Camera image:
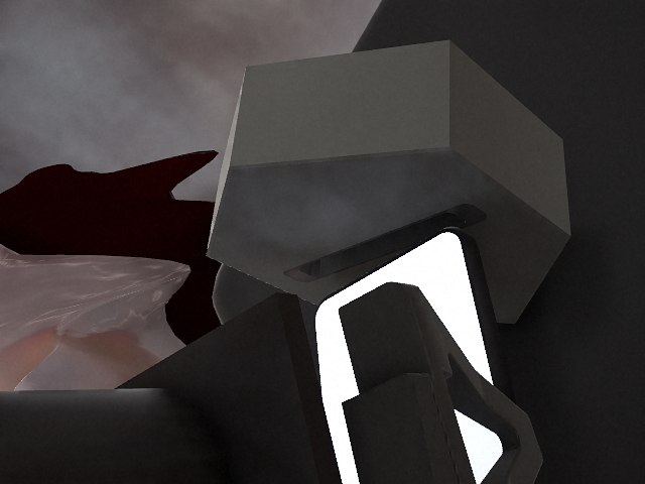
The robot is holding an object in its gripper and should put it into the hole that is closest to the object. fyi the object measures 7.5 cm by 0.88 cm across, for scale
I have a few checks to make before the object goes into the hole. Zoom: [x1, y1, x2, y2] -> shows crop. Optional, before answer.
[230, 20, 610, 400]
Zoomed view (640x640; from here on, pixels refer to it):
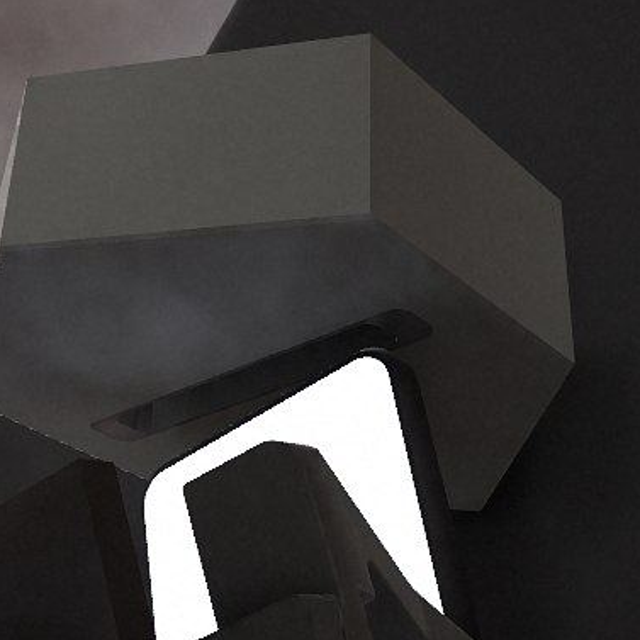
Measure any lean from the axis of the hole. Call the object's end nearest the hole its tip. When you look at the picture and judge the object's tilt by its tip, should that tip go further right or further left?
The tip should go further right.
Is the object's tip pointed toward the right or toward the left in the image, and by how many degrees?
Toward the left, 10°
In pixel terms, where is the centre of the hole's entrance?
(245, 383)
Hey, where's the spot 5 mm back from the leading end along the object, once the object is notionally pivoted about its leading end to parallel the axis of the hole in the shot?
(262, 434)
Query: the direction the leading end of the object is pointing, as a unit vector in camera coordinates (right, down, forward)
[-0.09, -0.83, 0.55]
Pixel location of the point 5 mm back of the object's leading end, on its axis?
(266, 433)
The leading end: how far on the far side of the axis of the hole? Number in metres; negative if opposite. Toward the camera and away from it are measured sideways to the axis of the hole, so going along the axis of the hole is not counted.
-0.0016
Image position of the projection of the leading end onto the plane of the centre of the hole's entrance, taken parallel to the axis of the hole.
(265, 381)
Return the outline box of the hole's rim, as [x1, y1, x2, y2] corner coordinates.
[111, 321, 403, 434]
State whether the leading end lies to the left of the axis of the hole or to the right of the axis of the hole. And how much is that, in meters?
right, 0.0043 m
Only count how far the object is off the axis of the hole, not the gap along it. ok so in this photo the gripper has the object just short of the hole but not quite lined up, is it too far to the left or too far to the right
too far to the right
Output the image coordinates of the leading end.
(263, 413)
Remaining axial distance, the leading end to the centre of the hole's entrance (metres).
0.0080 m
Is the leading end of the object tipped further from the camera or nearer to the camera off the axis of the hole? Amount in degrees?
further, 6°
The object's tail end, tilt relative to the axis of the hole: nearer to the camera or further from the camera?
nearer
